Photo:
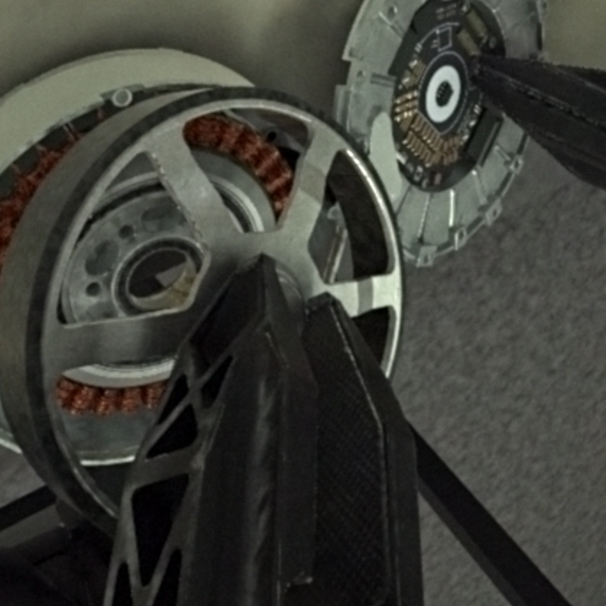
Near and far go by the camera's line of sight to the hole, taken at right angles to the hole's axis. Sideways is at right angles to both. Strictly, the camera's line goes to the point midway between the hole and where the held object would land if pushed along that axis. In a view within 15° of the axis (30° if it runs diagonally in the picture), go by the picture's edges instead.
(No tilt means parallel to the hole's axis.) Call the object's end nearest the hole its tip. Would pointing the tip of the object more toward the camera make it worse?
No

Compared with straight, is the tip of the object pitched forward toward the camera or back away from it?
The tip is pitched back away from the camera.

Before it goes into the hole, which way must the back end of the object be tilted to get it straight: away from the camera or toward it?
The back end must be tilted 14° away from the camera.

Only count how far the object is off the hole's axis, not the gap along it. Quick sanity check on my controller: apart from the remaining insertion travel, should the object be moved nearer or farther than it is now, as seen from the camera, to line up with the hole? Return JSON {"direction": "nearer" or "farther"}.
{"direction": "farther"}

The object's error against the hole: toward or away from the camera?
Toward

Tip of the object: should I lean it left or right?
Right.

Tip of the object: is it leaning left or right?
Left.

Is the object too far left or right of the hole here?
right

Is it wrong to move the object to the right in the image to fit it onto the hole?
Yes
